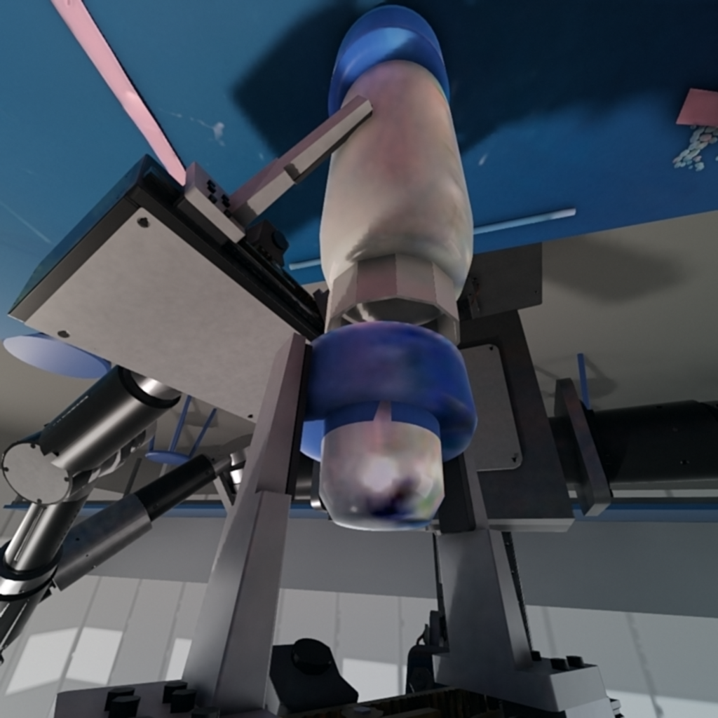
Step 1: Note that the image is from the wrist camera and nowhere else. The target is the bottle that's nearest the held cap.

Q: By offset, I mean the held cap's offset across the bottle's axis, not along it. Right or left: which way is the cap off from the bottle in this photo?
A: It's off to the left.
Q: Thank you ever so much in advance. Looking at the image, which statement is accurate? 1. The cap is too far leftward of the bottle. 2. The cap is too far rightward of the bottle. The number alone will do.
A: 1
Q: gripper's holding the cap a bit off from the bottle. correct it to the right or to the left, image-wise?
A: to the right
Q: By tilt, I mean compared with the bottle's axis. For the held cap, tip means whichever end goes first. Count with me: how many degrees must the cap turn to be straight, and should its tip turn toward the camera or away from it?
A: 6 degrees, toward the camera.
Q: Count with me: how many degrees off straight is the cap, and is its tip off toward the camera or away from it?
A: 6 degrees, away from the camera.
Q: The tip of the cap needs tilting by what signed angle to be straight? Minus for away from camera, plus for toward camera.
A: +6°
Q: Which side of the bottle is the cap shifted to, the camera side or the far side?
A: The camera side, 3.1 mm.
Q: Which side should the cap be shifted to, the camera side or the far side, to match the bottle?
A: The far side, 3.1 mm.
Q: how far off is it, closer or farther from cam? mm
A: closer, 3.1 mm
